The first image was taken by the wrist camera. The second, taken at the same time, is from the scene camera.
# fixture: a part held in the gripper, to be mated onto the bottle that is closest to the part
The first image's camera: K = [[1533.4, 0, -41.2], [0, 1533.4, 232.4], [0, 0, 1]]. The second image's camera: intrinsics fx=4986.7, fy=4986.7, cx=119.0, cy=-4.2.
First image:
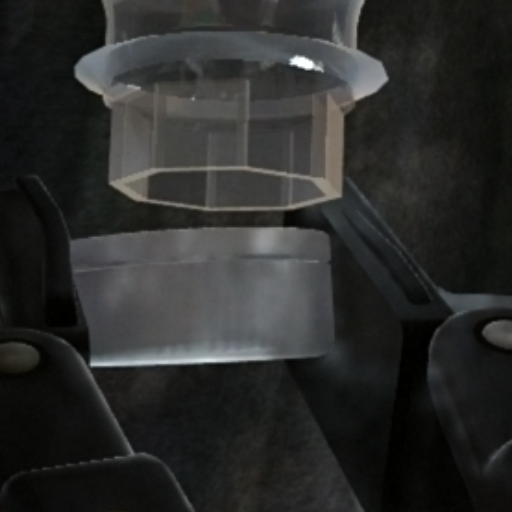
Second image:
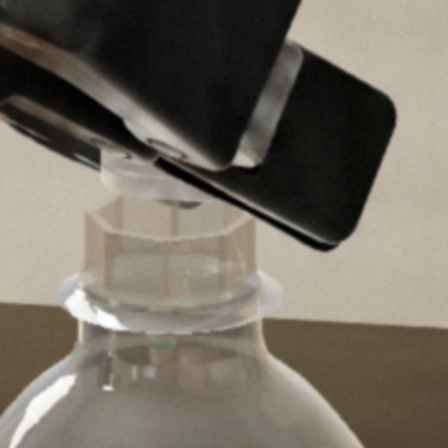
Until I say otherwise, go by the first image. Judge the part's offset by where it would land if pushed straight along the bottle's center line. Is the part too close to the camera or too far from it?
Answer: Too far
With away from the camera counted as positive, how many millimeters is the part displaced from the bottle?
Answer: 3.1 mm
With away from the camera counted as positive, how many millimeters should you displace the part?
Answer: -3.1 mm
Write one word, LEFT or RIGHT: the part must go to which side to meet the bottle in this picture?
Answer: RIGHT
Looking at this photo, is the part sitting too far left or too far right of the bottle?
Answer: It's sitting too far left.
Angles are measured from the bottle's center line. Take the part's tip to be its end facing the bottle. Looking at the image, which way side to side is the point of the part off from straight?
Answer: Left
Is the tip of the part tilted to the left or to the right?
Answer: The tip is tilted to the left.
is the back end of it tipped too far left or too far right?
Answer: right
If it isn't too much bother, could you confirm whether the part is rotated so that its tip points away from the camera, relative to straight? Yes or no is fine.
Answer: No
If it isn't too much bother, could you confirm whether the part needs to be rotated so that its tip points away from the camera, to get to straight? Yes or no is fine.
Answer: Yes
